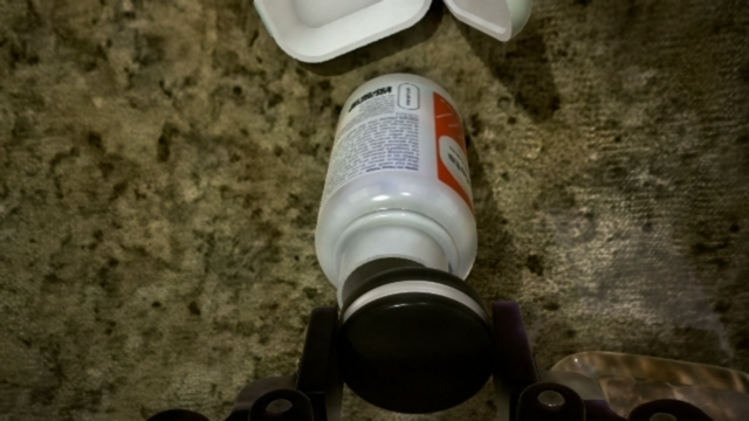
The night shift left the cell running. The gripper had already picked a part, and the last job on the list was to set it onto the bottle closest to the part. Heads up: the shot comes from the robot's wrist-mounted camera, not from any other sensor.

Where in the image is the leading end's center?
(414, 324)
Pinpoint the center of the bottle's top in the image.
(393, 298)
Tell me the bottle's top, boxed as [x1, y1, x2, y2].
[337, 254, 449, 338]
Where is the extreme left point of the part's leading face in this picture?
(339, 322)
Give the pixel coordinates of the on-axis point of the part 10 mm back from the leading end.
(414, 351)
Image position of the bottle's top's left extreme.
(336, 297)
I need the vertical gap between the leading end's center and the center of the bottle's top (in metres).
0.0103
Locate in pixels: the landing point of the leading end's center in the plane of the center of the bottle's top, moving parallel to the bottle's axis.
(414, 298)
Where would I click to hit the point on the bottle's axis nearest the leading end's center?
(392, 324)
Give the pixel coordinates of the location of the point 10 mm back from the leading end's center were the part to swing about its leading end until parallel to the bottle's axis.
(414, 351)
